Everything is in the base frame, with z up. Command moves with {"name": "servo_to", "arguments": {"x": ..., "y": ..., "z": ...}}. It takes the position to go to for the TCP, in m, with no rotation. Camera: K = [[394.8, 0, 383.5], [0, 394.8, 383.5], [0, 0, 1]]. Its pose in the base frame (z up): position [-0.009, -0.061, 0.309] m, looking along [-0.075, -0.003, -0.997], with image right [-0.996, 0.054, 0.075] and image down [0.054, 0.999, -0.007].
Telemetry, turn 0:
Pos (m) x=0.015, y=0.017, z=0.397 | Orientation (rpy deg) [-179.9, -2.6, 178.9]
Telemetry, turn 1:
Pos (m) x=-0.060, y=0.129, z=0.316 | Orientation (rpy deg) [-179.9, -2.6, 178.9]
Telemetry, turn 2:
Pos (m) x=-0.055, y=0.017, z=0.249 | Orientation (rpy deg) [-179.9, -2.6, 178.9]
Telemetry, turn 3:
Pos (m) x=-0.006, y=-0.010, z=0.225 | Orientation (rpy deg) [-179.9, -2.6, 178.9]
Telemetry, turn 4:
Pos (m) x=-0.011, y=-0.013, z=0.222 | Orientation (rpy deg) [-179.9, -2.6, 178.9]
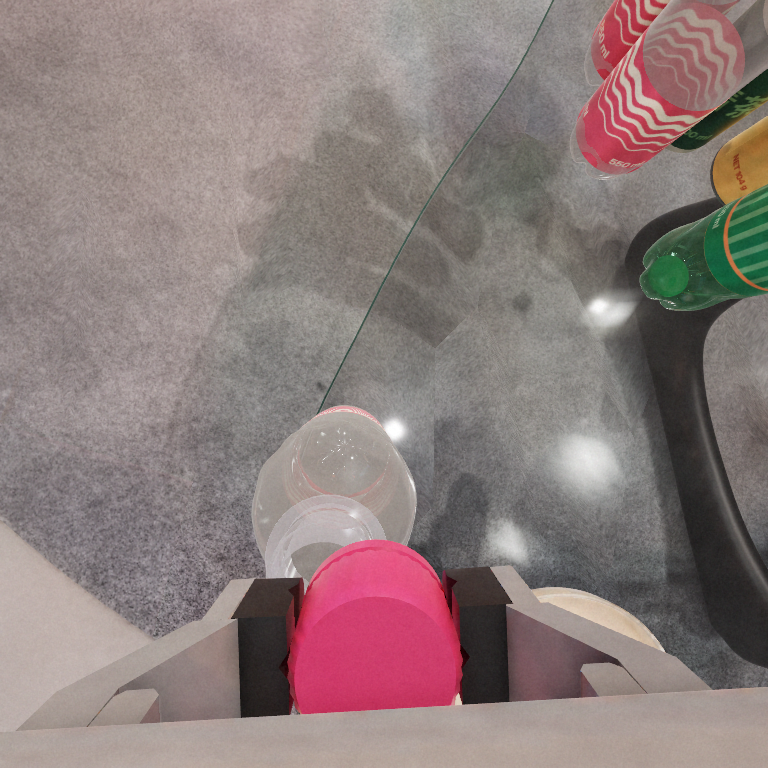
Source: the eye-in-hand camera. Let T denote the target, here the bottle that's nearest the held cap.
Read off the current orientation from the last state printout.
[-179.9, -2.6, 178.9]
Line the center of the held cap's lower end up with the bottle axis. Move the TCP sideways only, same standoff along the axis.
{"name": "servo_to", "arguments": {"x": 0.001, "y": -0.016, "z": 0.222}}
